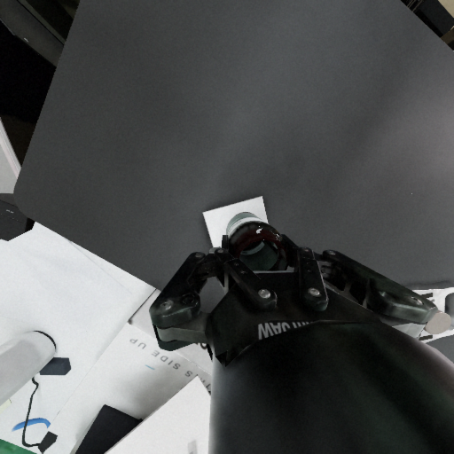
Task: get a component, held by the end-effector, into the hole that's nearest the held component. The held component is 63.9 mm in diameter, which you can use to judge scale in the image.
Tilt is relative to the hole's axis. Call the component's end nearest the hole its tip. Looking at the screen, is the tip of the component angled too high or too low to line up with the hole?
Too high

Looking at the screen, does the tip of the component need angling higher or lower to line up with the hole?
Lower

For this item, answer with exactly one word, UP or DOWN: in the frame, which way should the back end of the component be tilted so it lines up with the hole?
UP

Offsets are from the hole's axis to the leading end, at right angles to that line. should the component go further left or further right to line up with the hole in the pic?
further right

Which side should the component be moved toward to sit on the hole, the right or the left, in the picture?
right

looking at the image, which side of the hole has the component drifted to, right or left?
left
